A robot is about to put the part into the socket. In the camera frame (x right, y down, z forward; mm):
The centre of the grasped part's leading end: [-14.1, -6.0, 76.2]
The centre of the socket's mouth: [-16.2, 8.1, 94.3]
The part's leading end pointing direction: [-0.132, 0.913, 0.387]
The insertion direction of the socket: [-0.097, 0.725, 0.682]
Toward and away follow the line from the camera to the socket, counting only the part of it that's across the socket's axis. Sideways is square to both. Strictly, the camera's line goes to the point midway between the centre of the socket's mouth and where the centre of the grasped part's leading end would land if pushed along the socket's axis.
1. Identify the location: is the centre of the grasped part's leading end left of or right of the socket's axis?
left
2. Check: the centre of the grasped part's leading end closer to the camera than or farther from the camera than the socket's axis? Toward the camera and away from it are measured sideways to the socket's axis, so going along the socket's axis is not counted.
closer
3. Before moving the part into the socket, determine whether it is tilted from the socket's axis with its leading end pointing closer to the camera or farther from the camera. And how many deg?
closer, 19.6 degrees
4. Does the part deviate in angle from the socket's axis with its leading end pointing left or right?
left
